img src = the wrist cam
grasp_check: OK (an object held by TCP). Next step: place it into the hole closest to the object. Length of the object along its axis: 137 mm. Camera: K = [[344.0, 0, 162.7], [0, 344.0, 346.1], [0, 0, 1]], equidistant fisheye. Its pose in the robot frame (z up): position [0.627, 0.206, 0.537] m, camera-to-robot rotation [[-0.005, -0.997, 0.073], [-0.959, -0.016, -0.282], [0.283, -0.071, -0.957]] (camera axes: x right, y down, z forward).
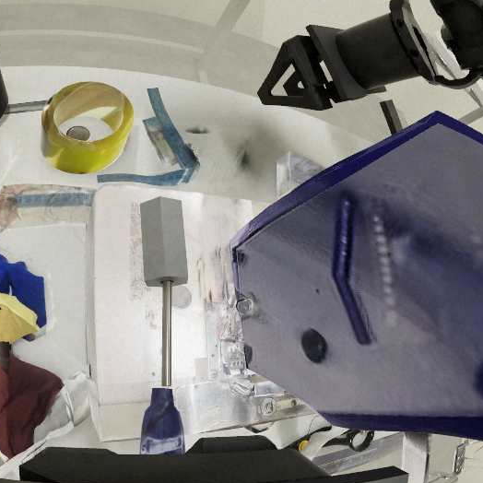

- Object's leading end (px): (167,282)
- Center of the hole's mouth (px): (166,282)
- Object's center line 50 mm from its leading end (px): (167,382)
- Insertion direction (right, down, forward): [-0.07, -1.00, 0.05]
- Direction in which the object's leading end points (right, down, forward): [0.00, -0.99, 0.15]
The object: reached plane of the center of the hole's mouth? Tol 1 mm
Yes
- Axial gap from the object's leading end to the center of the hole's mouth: 1 mm
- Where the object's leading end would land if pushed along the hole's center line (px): (167,281)
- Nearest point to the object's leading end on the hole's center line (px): (166,283)
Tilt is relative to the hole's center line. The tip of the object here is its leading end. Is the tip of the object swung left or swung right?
It's swung right.
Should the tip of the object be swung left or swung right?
It should be swung left.
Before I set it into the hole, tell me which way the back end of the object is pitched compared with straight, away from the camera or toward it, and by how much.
Toward the camera by 6°
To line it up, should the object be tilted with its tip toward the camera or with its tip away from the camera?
Tilt it 6° with its tip toward the camera.
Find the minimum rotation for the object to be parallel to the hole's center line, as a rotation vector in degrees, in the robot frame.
[0, -4, 5]
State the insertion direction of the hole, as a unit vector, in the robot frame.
[1.00, 0.07, 0.00]
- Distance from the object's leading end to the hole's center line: 2 mm
